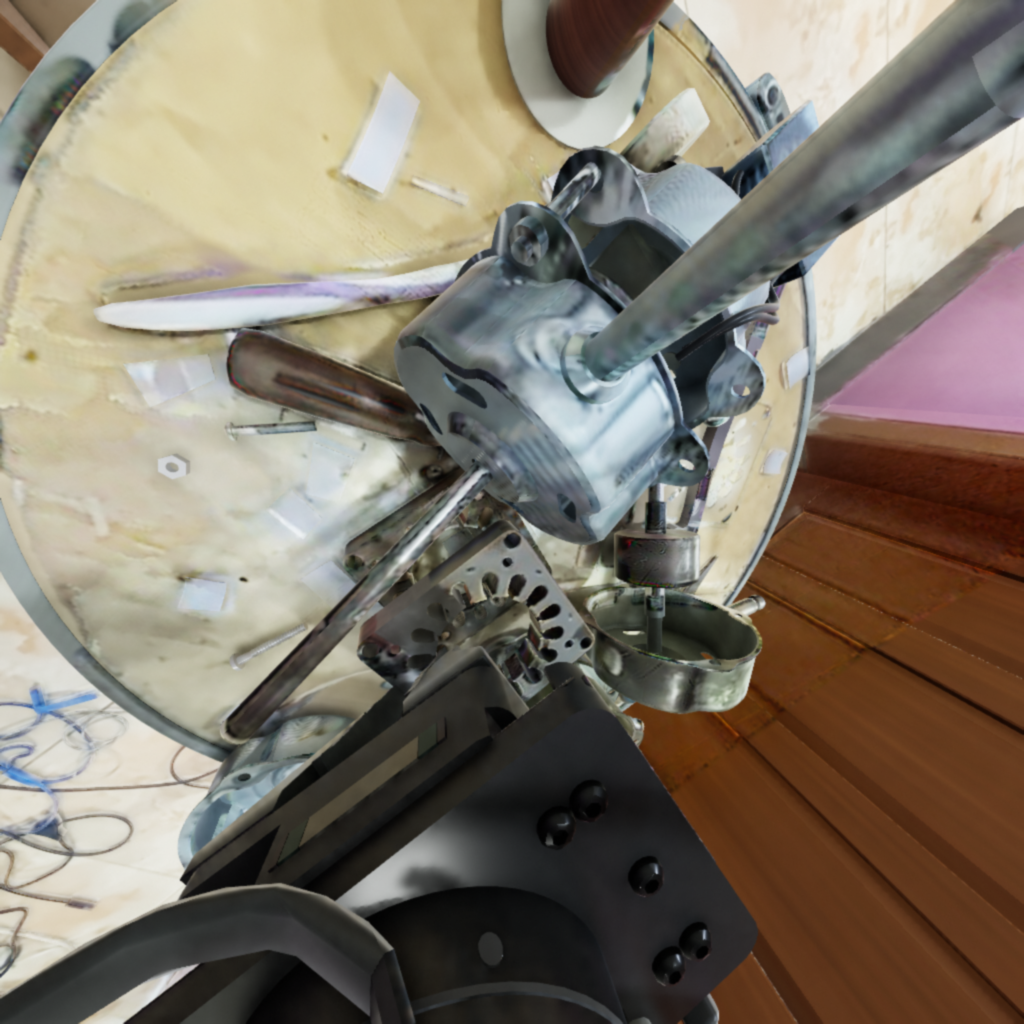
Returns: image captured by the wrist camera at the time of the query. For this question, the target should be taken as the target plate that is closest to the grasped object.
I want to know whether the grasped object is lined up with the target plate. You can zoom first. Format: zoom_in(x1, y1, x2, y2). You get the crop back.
zoom_in(230, 340, 700, 810)
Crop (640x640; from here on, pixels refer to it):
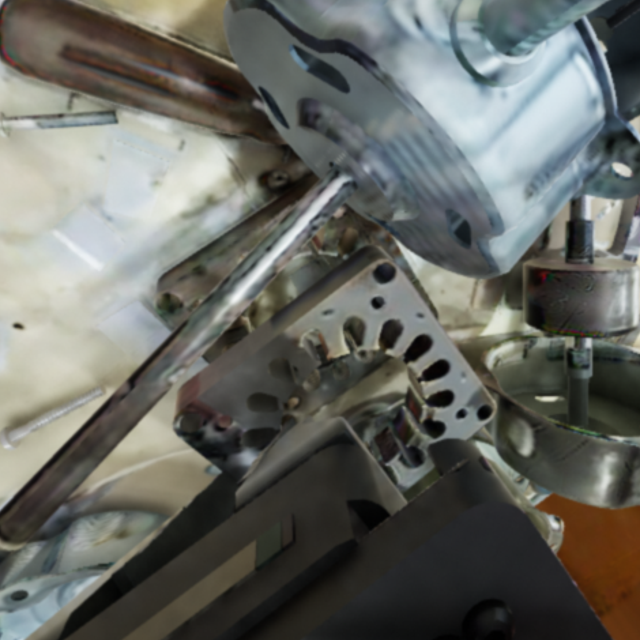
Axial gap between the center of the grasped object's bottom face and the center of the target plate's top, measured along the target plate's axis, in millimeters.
21.2 mm
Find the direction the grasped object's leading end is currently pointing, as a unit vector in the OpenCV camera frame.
[-0.32, -0.29, 0.90]
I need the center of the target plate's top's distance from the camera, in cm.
16.8 cm
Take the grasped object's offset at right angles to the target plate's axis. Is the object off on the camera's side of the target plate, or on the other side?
the other side
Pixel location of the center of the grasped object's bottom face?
[344, 393]
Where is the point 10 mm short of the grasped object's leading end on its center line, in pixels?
[352, 412]
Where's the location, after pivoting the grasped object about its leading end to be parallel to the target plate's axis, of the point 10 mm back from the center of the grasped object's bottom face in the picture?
[353, 414]
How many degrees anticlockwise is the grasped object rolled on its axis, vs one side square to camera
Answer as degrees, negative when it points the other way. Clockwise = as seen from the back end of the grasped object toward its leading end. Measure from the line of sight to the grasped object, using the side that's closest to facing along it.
16
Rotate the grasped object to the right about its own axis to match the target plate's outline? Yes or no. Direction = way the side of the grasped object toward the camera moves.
Yes
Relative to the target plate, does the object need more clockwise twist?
Yes.
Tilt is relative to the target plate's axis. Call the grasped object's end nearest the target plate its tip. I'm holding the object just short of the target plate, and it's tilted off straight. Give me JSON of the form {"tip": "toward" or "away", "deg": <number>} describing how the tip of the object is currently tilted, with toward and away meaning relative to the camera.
{"tip": "away", "deg": 4}
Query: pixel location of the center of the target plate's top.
[313, 312]
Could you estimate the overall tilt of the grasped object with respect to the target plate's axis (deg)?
4°
